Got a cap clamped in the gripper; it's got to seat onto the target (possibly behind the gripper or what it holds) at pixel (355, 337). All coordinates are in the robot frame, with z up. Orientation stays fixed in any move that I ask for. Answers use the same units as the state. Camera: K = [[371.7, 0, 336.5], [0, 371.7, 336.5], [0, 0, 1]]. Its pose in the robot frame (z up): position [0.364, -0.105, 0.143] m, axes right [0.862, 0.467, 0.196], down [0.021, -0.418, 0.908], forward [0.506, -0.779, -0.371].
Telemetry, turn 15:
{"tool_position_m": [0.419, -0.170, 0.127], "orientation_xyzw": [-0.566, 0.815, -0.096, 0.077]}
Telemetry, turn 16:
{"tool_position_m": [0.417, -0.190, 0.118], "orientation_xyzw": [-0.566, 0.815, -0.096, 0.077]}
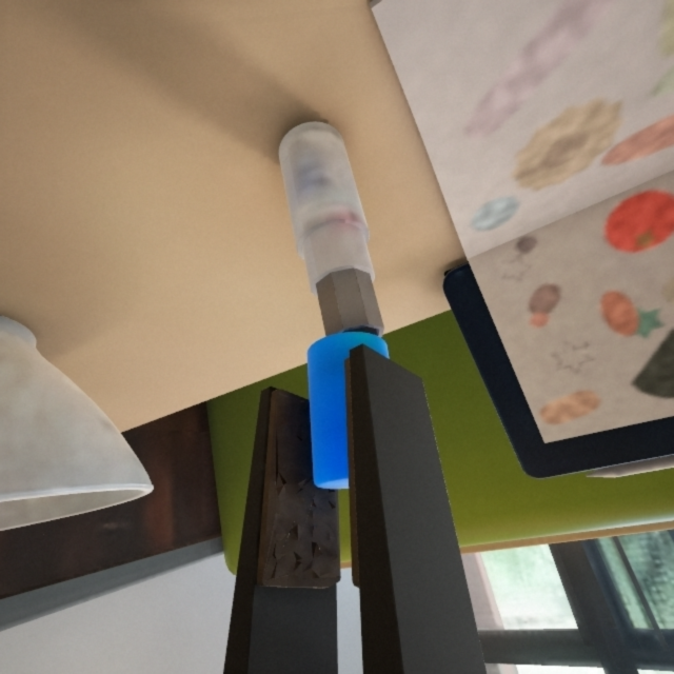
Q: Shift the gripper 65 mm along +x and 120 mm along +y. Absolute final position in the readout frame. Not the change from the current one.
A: [0.482, -0.070, 0.118]

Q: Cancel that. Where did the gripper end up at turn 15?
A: [0.419, -0.170, 0.127]

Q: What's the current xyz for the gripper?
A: [0.417, -0.190, 0.118]
